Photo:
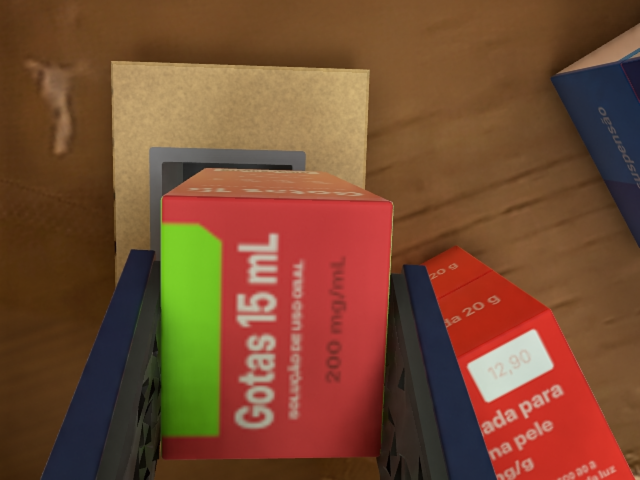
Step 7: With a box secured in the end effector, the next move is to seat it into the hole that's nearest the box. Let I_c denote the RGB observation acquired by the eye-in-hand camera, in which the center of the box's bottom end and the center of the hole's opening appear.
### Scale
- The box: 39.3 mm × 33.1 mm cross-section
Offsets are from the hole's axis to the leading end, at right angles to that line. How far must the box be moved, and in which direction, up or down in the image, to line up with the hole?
1.1 mm down

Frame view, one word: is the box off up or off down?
up

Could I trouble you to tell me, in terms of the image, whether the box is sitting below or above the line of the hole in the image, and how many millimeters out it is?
Above, 1.1 mm

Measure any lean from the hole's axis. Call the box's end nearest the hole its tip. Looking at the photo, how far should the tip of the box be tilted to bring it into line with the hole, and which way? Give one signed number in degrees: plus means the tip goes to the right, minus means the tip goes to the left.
3°

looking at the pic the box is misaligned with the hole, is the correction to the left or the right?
to the left

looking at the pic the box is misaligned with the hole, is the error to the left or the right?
to the right

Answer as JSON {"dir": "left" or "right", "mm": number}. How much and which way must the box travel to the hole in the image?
{"dir": "left", "mm": 11.3}

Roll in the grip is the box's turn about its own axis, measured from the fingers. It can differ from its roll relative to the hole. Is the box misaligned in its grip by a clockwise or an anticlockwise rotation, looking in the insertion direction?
Anticlockwise

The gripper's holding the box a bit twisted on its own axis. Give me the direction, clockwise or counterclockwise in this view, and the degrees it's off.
Counterclockwise, 2°

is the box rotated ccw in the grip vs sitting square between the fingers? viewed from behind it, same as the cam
yes
